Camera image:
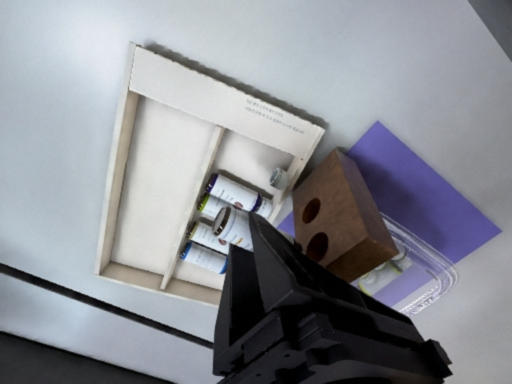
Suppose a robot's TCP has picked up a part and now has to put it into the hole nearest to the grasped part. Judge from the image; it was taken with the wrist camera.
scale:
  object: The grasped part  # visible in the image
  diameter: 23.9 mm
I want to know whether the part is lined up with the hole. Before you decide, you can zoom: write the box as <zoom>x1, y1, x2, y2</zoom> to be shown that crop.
<zoom>180, 170, 360, 350</zoom>
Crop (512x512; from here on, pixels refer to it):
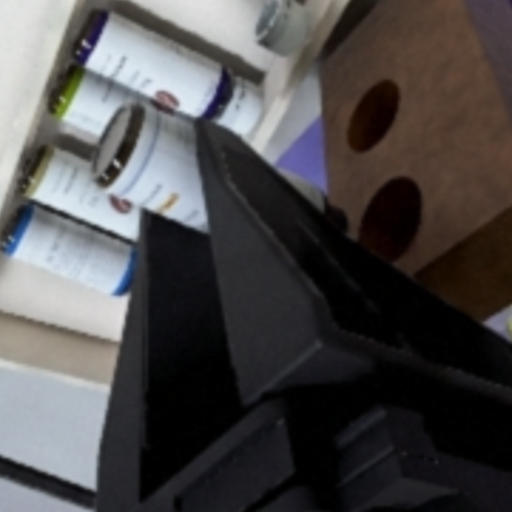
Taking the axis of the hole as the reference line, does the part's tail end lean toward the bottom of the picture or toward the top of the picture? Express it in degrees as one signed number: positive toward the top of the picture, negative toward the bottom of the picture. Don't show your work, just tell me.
-1
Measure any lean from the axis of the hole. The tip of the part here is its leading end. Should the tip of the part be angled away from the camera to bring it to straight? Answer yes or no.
no
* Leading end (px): (327, 237)
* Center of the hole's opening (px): (388, 221)
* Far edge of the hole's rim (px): (364, 211)
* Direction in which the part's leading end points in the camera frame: [0.83, 0.43, 0.34]
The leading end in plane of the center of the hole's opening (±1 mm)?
No
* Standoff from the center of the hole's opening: 14.2 mm
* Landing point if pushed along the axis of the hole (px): (367, 255)
